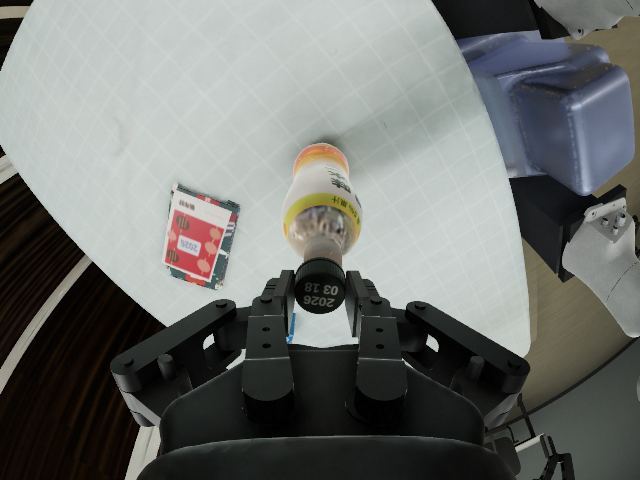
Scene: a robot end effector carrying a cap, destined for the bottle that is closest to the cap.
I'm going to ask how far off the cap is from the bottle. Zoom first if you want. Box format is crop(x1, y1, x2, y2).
crop(270, 240, 370, 340)
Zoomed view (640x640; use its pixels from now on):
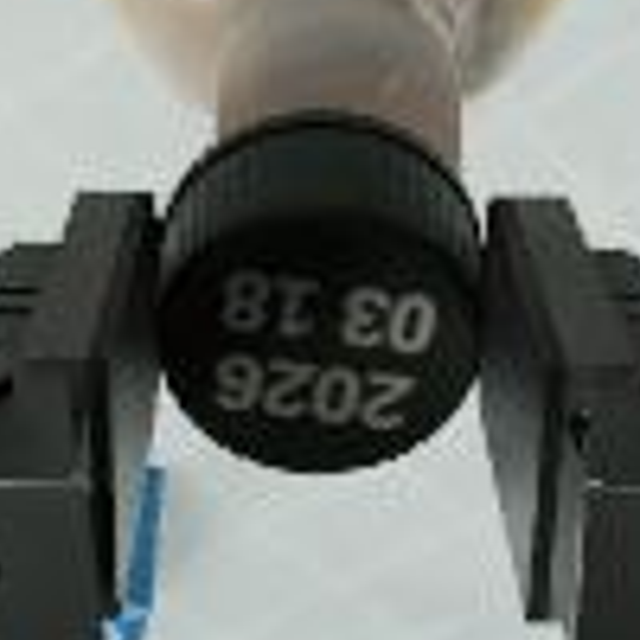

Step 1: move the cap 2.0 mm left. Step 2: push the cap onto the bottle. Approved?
Not yet. That move goes the wrong way. Swing the cap's rear end 9° to the far side, pivoting on its leading end. Shift the cap 2.0 mm right. Then push it straight on.

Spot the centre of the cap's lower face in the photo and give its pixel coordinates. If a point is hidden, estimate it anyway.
(320, 251)

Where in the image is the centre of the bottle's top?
(338, 173)

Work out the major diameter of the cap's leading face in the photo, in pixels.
325 px

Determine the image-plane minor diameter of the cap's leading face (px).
274 px

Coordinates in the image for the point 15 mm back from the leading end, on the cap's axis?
(320, 342)

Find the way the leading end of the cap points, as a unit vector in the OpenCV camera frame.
[0.00, -0.41, 0.91]

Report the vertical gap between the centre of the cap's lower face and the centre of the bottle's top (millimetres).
11.7 mm

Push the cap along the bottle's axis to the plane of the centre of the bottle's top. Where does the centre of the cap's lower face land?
(319, 173)

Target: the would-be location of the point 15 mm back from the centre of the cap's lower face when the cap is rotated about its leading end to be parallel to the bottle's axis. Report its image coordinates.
(321, 364)

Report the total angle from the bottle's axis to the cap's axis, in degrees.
9°
